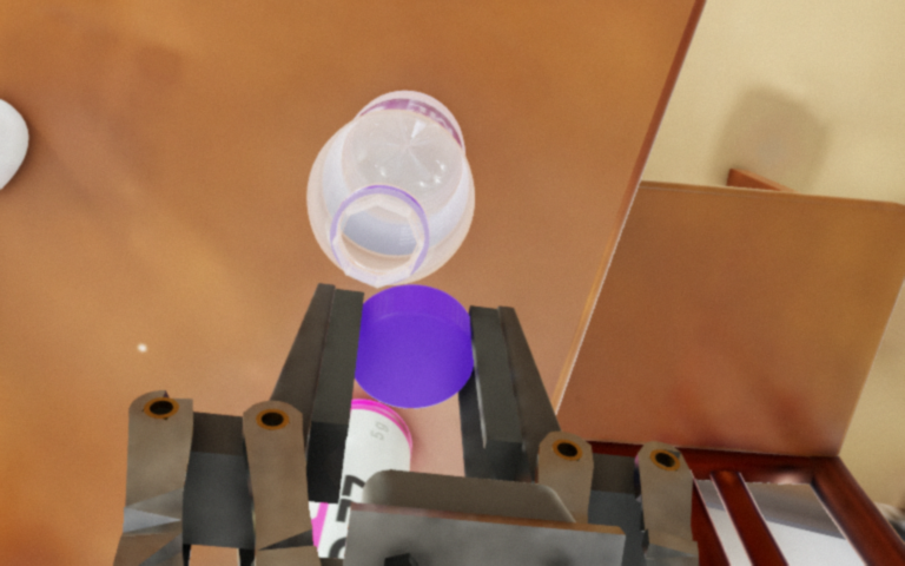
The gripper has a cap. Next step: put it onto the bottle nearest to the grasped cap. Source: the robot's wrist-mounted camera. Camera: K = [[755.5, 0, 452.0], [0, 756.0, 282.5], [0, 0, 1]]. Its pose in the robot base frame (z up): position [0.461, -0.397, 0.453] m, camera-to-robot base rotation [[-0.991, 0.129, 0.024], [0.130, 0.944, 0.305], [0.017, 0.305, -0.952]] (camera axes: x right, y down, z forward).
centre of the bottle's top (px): [377, 245]
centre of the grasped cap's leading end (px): [412, 335]
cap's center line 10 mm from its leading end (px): [411, 359]
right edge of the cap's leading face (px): [472, 343]
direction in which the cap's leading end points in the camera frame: [-0.03, -0.54, 0.84]
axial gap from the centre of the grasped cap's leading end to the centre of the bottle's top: 34.2 mm
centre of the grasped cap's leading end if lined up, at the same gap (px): [367, 279]
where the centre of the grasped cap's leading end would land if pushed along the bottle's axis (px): [416, 294]
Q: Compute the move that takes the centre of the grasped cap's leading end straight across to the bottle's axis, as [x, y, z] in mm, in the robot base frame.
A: [9.2, -17.2, 0.0]
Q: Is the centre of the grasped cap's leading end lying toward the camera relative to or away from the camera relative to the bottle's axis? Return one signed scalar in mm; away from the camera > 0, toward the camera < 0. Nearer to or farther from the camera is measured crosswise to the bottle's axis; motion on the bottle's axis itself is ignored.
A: +13.3
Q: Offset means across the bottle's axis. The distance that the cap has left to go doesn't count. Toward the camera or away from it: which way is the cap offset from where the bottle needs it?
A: Away
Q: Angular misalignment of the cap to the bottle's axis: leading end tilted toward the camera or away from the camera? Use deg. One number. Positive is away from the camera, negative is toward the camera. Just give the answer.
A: -15
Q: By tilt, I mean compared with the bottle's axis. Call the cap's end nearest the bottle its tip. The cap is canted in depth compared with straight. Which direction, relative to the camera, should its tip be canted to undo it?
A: Away from the camera
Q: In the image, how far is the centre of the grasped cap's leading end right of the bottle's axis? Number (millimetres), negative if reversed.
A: +14.2
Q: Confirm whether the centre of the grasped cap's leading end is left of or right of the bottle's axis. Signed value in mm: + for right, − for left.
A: +14.2
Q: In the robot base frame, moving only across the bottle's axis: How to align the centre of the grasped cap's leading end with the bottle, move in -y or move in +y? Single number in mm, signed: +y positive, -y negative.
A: -17.2
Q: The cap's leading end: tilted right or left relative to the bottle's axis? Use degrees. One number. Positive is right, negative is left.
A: -4
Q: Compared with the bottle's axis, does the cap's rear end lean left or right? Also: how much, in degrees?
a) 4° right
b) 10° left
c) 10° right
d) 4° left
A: a
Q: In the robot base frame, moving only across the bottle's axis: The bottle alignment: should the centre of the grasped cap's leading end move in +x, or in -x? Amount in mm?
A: +x, 9.2 mm
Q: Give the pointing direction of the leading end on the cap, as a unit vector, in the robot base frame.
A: [-0.02, -0.26, -0.97]
